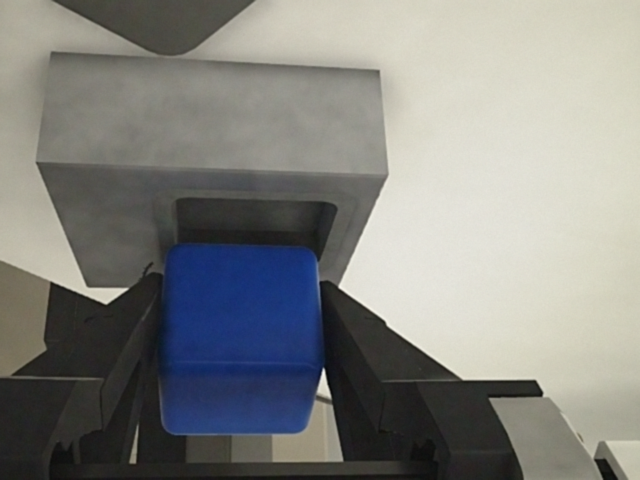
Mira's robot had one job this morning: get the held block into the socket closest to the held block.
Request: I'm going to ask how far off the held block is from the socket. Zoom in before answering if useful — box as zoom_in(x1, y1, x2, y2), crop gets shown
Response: zoom_in(30, 110, 400, 480)
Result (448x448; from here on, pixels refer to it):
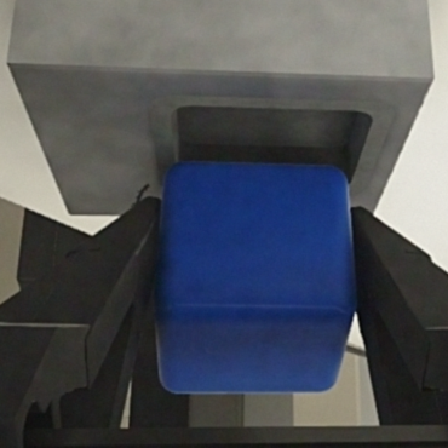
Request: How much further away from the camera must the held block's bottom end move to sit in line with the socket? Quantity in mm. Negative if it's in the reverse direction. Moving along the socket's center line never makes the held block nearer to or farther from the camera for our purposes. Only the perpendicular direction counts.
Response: -20
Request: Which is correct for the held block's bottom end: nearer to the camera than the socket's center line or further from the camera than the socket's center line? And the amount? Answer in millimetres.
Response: Further, 20 mm
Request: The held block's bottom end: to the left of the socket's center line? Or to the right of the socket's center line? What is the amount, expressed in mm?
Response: Left, 3 mm
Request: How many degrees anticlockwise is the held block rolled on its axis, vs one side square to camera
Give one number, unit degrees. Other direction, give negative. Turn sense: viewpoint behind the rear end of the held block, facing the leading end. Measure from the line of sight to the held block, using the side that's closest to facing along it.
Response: -3
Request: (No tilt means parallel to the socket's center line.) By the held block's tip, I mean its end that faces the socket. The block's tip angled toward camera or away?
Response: away
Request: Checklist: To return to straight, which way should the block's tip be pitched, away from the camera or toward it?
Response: The tip should be pitched 15° toward the camera.
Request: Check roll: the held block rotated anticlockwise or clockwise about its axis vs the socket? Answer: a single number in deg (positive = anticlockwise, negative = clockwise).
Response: 0
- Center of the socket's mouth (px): (268, 151)
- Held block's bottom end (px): (253, 208)
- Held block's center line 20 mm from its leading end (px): (253, 280)
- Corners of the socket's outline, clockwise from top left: (169, 105), (376, 111), (348, 188), (177, 185)
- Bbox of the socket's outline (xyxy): [169, 105, 376, 188]
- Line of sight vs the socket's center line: 65°
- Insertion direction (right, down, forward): [-0.04, -0.91, 0.41]
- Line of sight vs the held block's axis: 54°
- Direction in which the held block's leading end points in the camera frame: [-0.07, -0.78, 0.63]
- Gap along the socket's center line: 6 mm
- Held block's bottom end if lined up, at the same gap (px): (268, 175)
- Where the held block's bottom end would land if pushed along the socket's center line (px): (253, 185)
